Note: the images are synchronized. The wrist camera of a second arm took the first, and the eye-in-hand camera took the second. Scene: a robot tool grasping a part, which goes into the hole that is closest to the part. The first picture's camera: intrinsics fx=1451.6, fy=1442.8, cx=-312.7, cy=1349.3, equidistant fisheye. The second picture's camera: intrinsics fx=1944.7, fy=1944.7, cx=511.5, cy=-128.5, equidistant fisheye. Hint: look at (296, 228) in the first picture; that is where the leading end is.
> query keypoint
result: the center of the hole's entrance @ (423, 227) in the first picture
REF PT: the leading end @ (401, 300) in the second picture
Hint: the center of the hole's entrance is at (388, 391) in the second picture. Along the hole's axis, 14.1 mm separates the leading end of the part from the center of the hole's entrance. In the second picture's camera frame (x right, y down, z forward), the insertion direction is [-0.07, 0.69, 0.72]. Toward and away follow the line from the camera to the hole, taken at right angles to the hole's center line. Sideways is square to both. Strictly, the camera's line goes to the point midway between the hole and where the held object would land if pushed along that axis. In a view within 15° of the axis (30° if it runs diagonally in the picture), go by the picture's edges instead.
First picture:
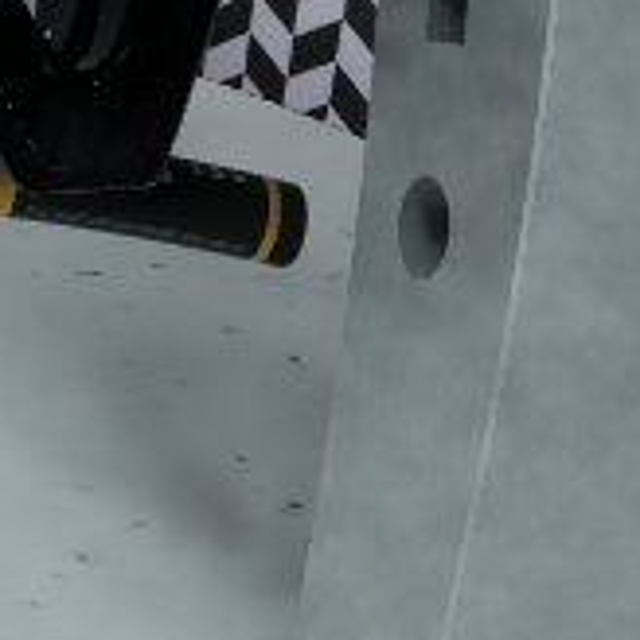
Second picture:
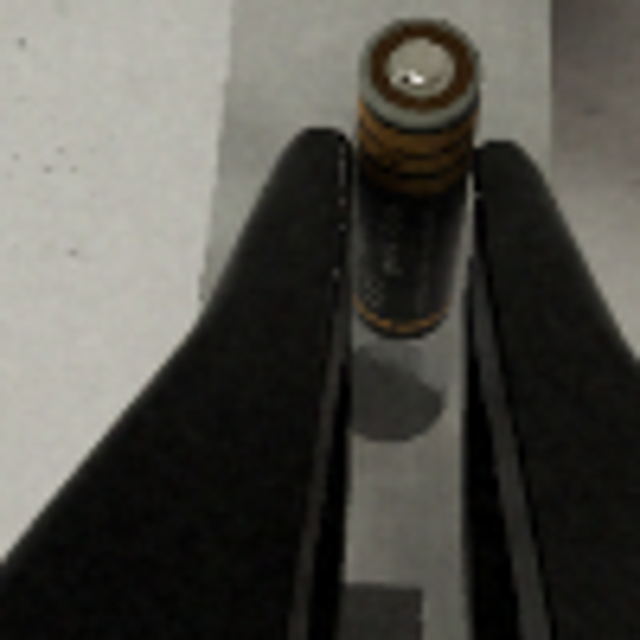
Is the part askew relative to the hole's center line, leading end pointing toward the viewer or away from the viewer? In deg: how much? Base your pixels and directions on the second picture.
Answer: 5.0° away
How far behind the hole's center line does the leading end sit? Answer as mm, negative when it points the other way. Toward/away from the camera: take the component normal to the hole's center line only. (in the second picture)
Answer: +2.7
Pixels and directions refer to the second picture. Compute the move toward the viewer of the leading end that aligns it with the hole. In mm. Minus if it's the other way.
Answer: +2.7
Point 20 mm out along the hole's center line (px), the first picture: (248, 198)
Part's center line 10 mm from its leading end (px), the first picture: (206, 207)
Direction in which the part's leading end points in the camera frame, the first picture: [1.00, 0.02, 0.03]
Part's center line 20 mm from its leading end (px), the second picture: (409, 203)
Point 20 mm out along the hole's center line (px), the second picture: (392, 292)
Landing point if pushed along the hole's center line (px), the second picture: (397, 369)
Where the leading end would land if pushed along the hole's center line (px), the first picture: (416, 248)
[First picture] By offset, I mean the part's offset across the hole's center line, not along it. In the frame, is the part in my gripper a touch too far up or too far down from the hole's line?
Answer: down
